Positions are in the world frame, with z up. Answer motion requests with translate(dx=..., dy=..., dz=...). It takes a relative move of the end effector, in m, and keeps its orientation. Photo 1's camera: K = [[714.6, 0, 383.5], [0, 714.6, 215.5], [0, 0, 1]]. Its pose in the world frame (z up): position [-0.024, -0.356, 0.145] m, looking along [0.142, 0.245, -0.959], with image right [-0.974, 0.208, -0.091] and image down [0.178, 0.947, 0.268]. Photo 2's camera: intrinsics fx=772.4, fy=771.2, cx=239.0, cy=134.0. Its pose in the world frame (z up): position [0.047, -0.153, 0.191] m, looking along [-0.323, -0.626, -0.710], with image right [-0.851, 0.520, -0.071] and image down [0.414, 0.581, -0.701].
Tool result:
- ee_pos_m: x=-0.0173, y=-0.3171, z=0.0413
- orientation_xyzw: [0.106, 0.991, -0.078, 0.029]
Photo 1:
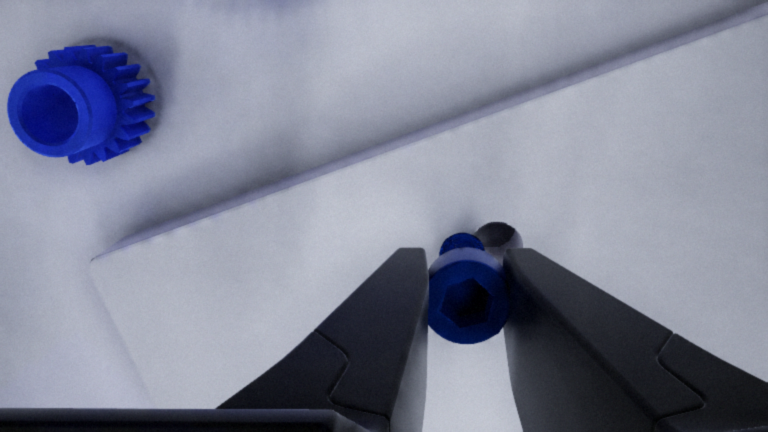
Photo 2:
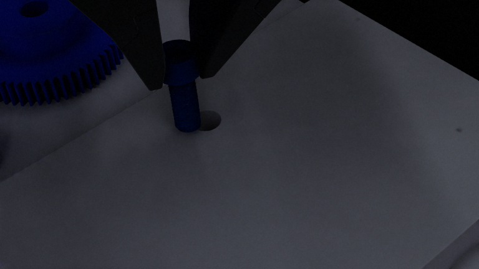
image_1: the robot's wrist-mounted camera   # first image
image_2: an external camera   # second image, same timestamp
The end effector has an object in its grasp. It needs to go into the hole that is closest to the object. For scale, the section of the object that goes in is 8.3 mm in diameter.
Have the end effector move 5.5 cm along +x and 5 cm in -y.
translate(dx=0.0550, dy=-0.0500, dz=0.0000)
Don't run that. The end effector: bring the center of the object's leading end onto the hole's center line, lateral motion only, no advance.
translate(dx=-0.0062, dy=0.0003, dz=0.0000)
